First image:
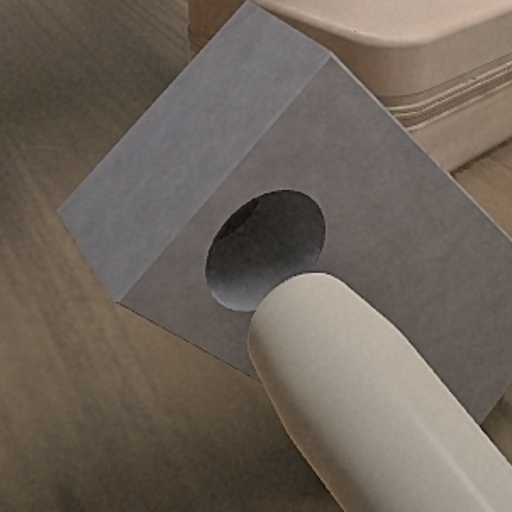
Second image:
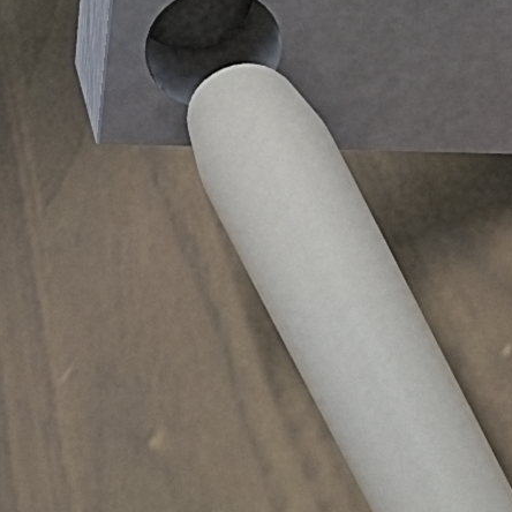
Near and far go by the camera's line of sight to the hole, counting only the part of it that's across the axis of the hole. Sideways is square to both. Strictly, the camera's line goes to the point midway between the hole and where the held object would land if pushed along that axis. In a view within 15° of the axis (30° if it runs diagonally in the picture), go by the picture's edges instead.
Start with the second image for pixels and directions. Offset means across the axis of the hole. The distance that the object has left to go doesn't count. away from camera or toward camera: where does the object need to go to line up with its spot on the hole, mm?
toward camera, 3.8 mm

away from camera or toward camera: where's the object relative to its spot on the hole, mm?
away from camera, 3.8 mm

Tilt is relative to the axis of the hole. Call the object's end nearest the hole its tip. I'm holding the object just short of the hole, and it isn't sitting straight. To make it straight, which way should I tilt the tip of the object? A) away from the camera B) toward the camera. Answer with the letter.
A

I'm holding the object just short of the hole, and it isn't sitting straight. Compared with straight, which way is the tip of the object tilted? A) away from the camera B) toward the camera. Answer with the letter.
B

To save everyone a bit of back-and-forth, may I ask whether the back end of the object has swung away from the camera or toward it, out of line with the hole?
Away

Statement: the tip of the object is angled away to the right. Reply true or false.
false
